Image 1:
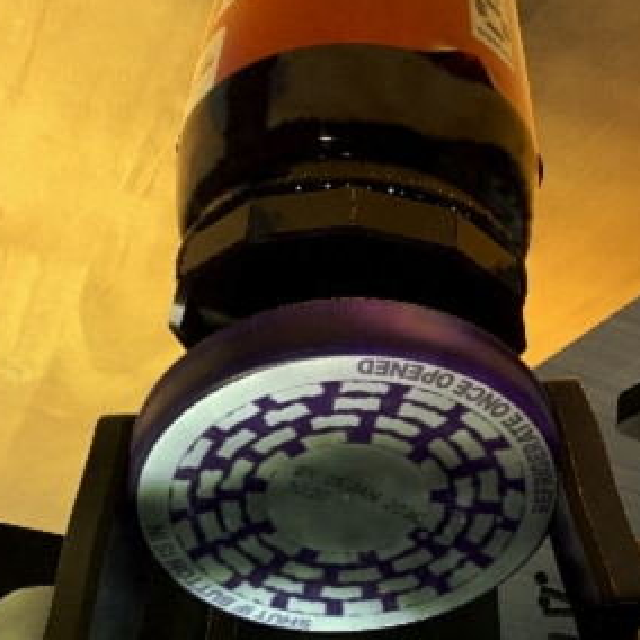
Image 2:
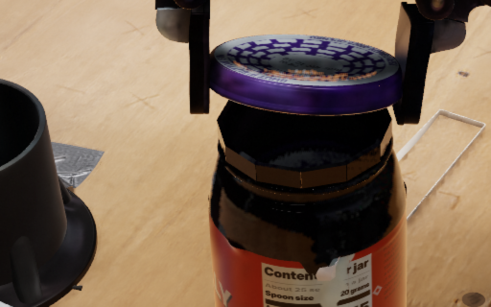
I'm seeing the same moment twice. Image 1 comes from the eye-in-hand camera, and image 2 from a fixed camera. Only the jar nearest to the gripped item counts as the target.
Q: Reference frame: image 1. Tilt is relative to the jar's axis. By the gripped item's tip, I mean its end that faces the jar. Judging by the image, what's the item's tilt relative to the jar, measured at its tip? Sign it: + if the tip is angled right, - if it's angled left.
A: -5°
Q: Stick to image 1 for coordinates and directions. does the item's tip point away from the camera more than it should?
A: yes
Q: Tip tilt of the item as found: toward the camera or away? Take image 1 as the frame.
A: As found, the tip is tilted 18° away from the camera.
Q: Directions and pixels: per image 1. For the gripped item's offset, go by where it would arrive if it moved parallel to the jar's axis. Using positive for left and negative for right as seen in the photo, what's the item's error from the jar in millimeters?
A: -0.8 mm
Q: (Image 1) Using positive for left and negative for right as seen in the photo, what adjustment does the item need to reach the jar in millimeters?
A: +0.8 mm
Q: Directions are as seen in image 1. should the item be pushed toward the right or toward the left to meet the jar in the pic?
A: toward the left
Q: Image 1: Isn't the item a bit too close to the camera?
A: No
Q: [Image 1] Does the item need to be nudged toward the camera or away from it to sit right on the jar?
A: Toward it
